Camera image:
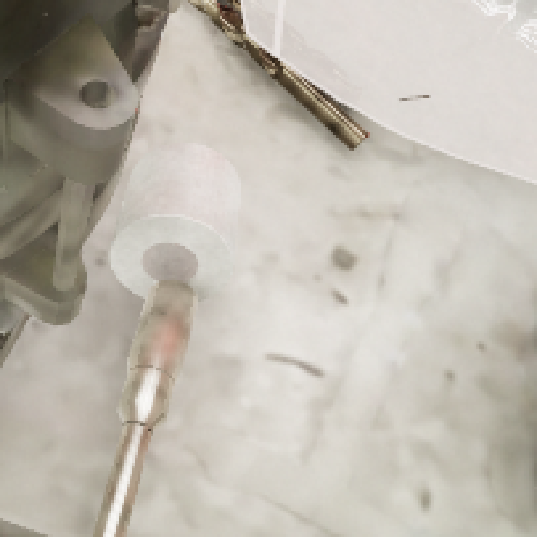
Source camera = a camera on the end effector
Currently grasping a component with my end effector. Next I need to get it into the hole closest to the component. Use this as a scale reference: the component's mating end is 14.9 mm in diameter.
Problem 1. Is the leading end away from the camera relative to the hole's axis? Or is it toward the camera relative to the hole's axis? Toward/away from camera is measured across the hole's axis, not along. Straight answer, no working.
away

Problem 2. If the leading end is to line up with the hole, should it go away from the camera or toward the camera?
toward

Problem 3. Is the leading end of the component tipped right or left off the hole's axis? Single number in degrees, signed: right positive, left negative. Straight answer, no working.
4

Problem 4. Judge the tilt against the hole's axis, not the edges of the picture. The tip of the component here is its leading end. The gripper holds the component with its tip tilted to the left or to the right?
The tip is tilted to the right.

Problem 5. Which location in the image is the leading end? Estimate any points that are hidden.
(173, 295)

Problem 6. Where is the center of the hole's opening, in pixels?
(169, 263)

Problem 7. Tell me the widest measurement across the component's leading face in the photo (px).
51

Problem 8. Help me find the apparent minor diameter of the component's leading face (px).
34

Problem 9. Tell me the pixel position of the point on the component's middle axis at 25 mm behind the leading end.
(155, 364)

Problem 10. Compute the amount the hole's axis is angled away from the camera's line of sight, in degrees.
44

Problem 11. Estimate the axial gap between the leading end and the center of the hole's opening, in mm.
2

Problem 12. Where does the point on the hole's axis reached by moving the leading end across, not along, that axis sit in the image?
(168, 268)

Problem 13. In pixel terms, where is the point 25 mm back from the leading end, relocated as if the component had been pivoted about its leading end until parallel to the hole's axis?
(161, 364)

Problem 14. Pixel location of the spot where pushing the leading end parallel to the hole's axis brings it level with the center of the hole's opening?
(174, 291)
